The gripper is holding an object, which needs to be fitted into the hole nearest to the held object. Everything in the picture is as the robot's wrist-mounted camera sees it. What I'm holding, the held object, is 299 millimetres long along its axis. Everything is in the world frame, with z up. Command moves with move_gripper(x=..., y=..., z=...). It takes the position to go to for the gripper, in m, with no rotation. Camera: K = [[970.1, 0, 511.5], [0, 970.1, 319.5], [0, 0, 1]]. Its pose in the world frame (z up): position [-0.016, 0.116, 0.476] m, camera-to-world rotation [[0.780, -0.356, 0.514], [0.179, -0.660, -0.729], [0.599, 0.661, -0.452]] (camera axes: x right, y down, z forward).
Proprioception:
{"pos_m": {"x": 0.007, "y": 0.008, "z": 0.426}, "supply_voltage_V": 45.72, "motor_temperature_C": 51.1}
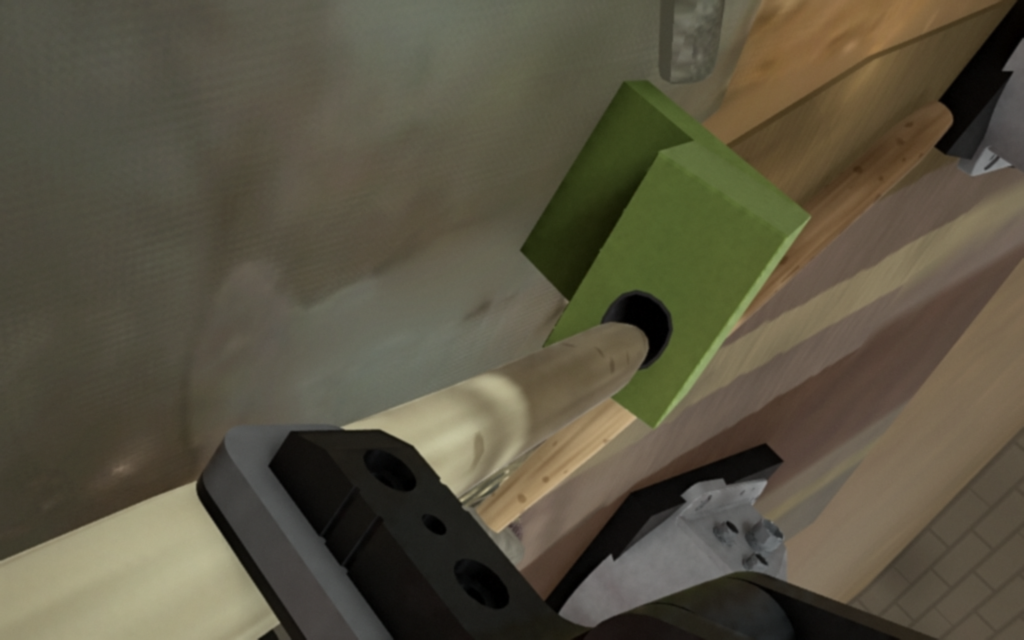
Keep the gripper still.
move_gripper(x=0.007, y=0.008, z=0.426)
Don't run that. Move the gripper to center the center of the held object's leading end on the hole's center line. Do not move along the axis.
move_gripper(x=0.009, y=0.013, z=0.425)
